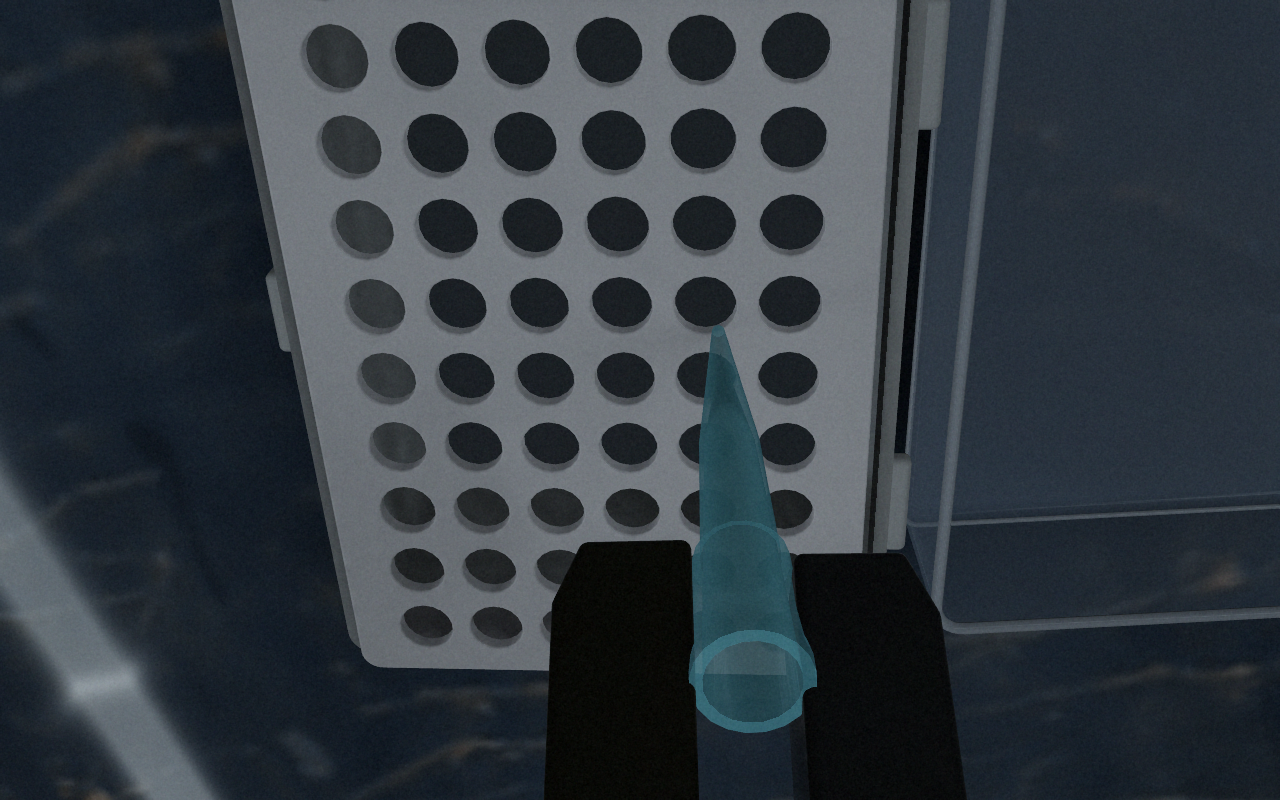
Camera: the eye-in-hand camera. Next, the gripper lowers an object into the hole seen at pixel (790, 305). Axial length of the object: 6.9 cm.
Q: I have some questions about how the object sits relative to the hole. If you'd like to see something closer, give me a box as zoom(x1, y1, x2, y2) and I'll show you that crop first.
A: zoom(540, 210, 880, 550)
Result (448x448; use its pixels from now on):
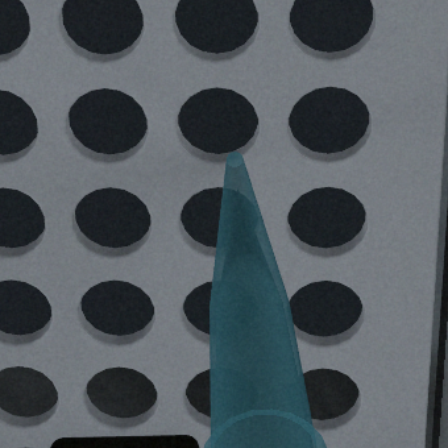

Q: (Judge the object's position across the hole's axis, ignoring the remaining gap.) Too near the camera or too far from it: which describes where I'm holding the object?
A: Too far from it.

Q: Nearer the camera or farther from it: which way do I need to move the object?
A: Nearer the camera.

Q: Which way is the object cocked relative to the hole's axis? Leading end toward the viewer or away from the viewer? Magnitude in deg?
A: away, 5°

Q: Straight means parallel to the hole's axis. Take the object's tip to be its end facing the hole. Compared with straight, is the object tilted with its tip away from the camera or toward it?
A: It's tilted with its tip away from the camera.

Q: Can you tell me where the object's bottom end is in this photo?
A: (234, 159)

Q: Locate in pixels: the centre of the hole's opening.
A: (329, 125)

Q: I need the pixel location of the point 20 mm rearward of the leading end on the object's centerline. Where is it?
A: (243, 247)

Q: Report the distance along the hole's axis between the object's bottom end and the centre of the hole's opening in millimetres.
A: 2 mm

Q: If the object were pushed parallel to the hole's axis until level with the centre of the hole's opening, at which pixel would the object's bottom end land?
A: (235, 152)
